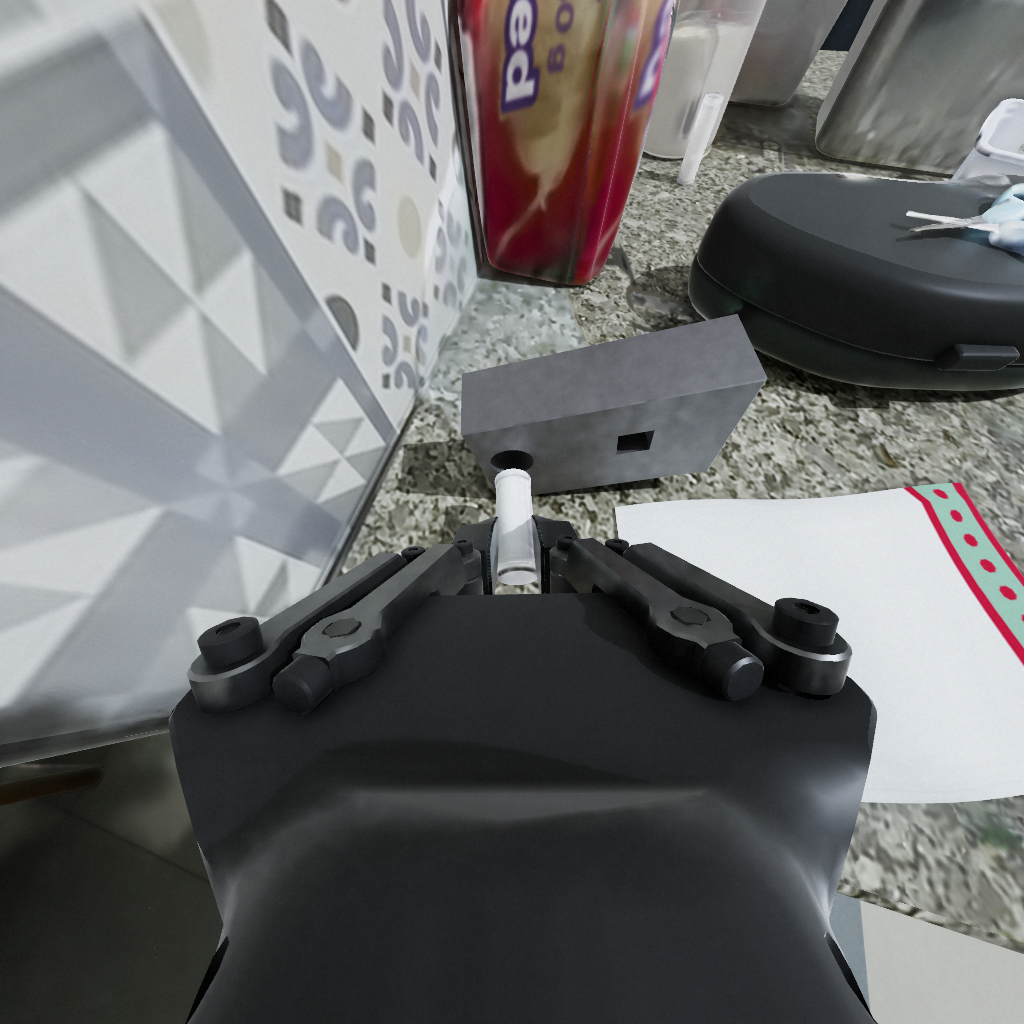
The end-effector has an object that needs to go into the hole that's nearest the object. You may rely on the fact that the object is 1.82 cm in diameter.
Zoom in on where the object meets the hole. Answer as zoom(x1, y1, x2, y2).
zoom(430, 440, 630, 640)
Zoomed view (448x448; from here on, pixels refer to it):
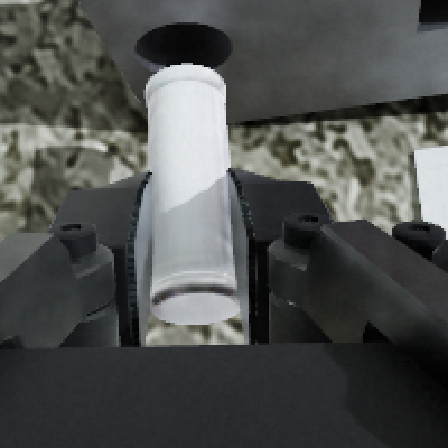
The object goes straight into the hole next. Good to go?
Not yet. Swing the object's back end 10 degrees away from the camera, pivoting on its leading end. Then slide it straight in.
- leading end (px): (185, 88)
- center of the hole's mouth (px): (183, 50)
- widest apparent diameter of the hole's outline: 99 px
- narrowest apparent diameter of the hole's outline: 53 px
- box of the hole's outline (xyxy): [134, 23, 232, 75]
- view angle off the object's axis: 51 degrees
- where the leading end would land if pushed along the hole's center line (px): (183, 51)
